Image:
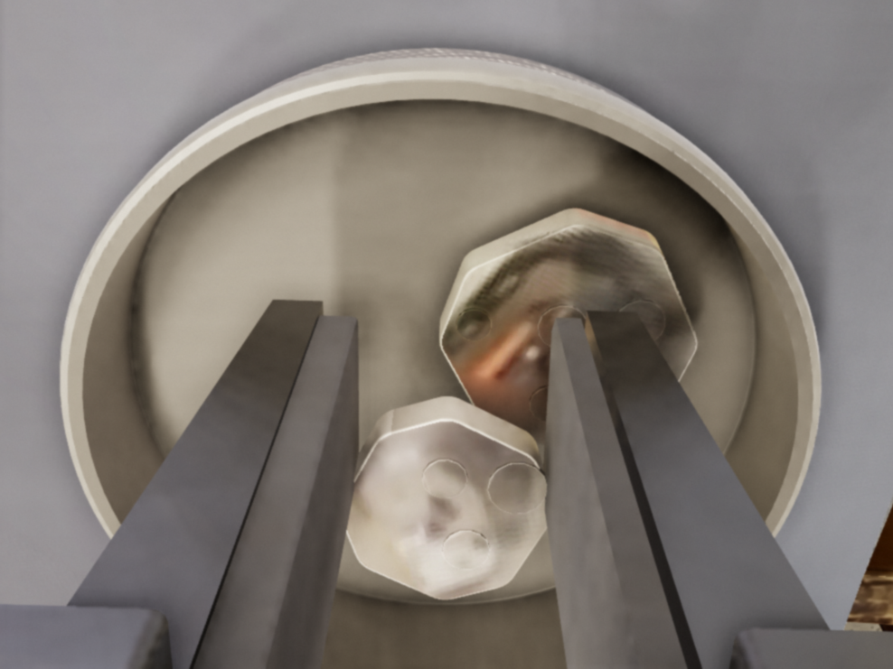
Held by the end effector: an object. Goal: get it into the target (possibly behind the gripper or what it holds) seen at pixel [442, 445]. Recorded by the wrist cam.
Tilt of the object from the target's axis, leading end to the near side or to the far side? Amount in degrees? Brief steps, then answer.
If it were straight, the object would be seen about 38° from end-on
It's seen about 33° from end-on
Its back end leans 38 - 33 = 5° to the near side, so its leading end points to the far side
So: 5 degrees to the far side
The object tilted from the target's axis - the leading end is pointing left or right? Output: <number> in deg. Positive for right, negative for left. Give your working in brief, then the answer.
Leading end at (446, 487)
10 mm back along its center line: (444, 558)
If it were straight, that would be at (445, 568)
The difference has a component of 1.0 px left
At about 12.96 px/mm, that's 1.0 / 12.96 = 0.1 mm
Its back end leans asin(0.1 / 10) = 1° that way, so its leading end points right
So: 1
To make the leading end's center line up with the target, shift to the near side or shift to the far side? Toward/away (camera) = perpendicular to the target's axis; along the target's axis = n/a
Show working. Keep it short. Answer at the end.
Leading end at (446, 487), target at (442, 445)
Gap along the axis ≈ 5.1 mm
Pushed straight in, it lands at (447, 452)
Its miss has a component of 6.2 px to the far side
Scale that way ≈ 8.92 px/mm
Offset = 6.2 / 8.92 = 0.7 mm
So: Near side
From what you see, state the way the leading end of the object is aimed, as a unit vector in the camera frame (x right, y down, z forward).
[0.00, -0.39, 0.92]
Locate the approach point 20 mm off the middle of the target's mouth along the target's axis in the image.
(439, 609)
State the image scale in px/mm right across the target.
11.0
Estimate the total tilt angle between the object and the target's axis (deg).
6
